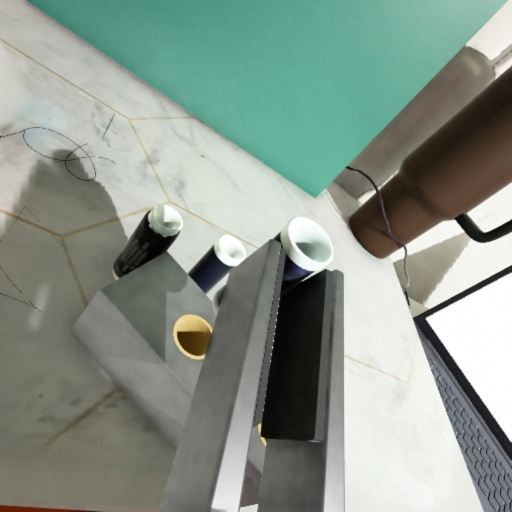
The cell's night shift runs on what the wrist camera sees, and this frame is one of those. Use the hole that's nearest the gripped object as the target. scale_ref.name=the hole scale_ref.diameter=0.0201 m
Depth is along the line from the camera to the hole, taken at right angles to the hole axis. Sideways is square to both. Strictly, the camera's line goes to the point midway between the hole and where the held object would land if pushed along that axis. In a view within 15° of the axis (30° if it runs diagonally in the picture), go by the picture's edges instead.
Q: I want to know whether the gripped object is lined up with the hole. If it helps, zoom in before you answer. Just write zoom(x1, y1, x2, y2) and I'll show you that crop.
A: zoom(160, 130, 440, 410)
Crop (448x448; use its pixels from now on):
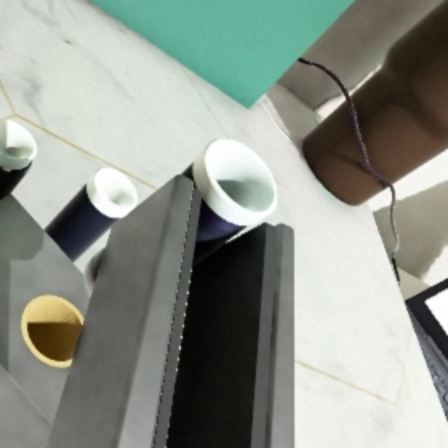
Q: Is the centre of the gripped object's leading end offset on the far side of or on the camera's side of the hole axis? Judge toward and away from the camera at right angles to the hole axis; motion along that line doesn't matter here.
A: Far side
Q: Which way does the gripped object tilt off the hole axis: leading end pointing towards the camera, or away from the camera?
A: Away
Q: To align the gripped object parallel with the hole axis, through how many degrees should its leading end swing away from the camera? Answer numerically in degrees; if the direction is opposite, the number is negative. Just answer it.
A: -8.8
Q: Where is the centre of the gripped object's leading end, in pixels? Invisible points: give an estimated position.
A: (114, 283)
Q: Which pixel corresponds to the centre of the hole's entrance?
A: (56, 329)
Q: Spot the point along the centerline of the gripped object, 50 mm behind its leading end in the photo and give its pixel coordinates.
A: (221, 192)
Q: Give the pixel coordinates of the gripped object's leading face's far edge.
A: (135, 266)
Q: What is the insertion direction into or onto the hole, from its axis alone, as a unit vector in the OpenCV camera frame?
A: [-0.61, 0.54, 0.58]
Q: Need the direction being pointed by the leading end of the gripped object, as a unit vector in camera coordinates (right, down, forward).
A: [-0.52, 0.50, 0.70]
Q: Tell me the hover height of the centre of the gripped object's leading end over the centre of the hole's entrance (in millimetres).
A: 29.9 mm
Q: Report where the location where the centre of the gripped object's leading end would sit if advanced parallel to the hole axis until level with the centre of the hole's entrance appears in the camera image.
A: (60, 327)
